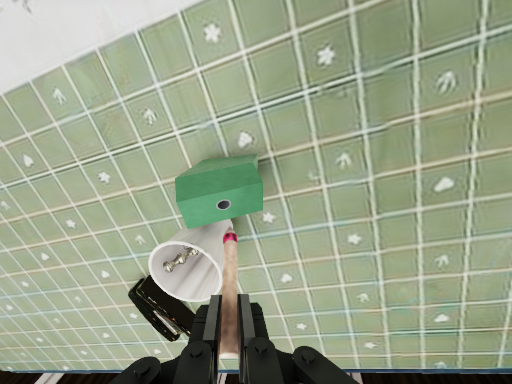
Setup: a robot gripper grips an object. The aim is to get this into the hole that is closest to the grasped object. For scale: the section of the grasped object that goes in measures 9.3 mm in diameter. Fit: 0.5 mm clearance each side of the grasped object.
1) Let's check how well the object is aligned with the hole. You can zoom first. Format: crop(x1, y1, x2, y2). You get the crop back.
crop(180, 160, 280, 260)
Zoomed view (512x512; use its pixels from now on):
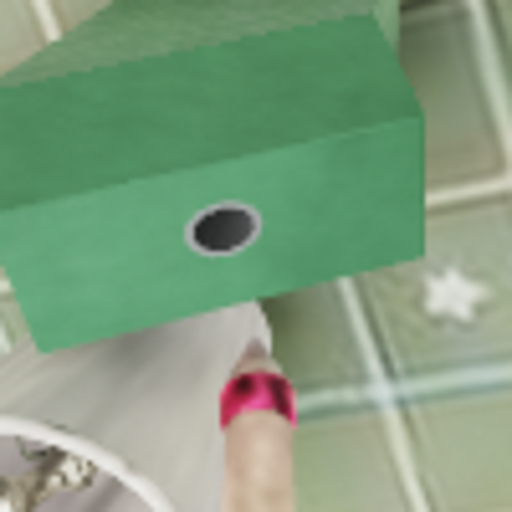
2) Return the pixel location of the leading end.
x=254, y=335
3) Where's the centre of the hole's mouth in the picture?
x=224, y=229
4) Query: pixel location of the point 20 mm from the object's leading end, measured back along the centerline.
x=254, y=435
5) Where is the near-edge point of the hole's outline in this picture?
x=218, y=209
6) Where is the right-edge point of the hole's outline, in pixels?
x=254, y=221
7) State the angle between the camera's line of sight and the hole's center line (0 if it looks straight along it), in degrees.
47°
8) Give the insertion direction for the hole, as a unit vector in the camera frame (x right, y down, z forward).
[-0.30, -0.66, 0.69]
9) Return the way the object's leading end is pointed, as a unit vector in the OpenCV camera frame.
[-0.09, -0.66, 0.74]
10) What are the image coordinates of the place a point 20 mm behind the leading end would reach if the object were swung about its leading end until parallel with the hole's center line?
x=281, y=433
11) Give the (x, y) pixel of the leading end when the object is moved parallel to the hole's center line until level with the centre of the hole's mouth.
x=240, y=285
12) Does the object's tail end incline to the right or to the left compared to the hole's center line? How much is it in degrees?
left, 12°
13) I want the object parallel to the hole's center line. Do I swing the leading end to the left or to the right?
left
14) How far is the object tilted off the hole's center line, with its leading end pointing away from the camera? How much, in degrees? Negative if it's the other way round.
3
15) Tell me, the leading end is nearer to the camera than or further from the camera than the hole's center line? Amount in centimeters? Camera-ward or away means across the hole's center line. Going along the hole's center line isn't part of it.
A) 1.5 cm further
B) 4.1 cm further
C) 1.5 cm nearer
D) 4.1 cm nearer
A
